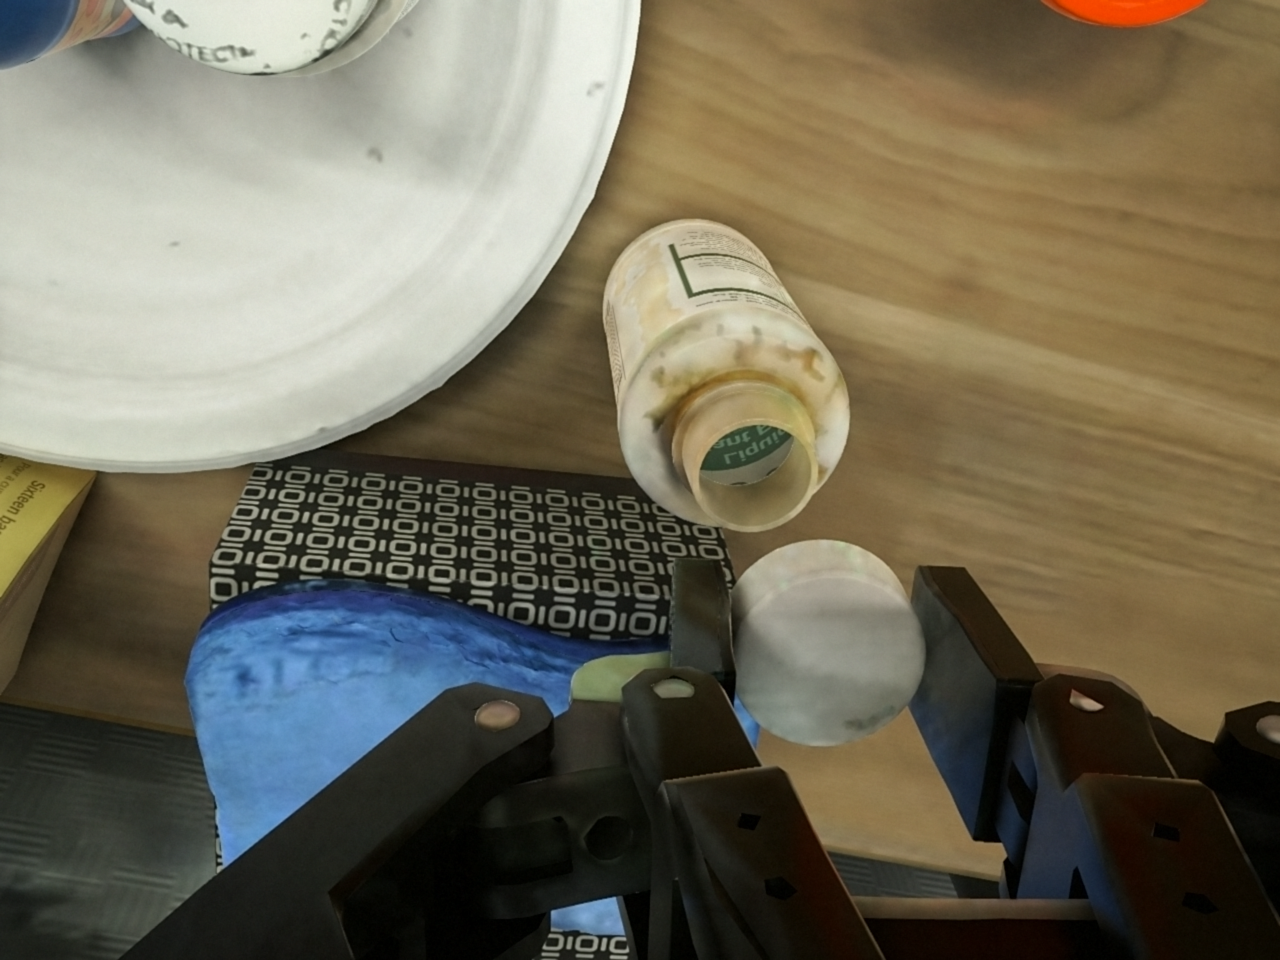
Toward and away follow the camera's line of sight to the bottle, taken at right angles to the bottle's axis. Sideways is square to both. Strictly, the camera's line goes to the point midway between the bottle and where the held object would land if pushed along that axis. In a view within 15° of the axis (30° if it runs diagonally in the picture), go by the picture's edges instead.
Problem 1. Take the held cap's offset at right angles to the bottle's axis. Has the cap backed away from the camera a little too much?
Yes

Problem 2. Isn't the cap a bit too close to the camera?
No

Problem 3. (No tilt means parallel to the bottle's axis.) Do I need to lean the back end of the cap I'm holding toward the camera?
No.

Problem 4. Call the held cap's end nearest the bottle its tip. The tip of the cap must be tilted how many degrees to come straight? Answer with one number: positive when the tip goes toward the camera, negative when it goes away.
+8.8°

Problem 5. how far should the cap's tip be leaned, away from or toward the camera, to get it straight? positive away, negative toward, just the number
-8.8°
